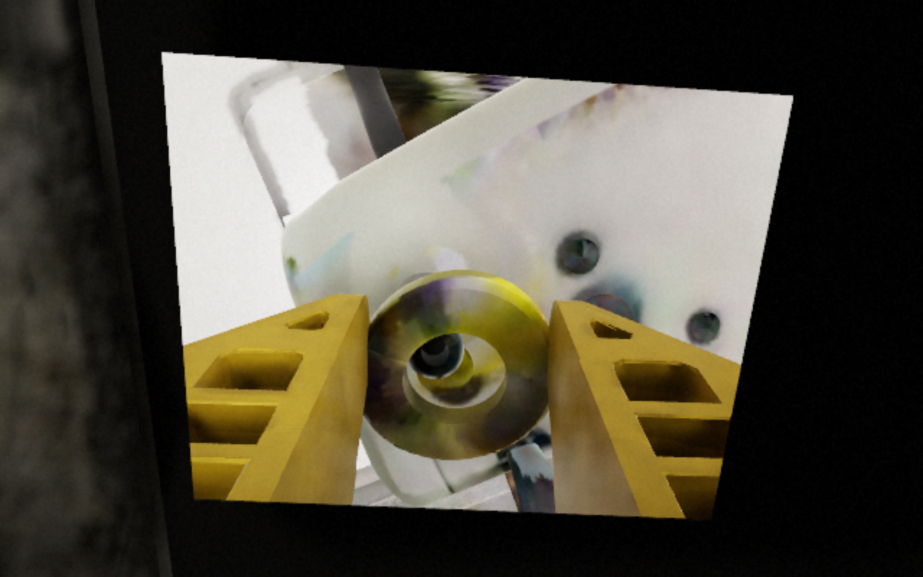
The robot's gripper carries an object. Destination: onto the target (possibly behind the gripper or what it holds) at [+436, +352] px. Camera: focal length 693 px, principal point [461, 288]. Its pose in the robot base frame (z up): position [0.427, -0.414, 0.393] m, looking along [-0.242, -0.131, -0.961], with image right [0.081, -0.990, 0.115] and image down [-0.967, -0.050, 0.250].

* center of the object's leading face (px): [454, 363]
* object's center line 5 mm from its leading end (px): [453, 378]
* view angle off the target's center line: 20.3°
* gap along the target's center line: 7.6 mm
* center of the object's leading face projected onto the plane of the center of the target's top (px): [449, 349]
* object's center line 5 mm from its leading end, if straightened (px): [457, 374]
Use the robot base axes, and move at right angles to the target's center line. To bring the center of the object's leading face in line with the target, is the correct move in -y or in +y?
+y
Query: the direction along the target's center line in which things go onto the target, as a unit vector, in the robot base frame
[0.00, 0.00, -1.00]
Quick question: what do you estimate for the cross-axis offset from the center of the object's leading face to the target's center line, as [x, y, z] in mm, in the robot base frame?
[-0.7, 2.6, 0.0]
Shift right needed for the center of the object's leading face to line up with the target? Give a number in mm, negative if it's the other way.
-2.6
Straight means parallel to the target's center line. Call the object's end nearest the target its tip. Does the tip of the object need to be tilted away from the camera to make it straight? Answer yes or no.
yes
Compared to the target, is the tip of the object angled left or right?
Right.
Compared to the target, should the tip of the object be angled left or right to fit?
Left.
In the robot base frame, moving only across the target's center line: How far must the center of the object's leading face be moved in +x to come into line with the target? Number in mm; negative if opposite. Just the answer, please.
-0.7
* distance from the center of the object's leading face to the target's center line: 2.6 mm
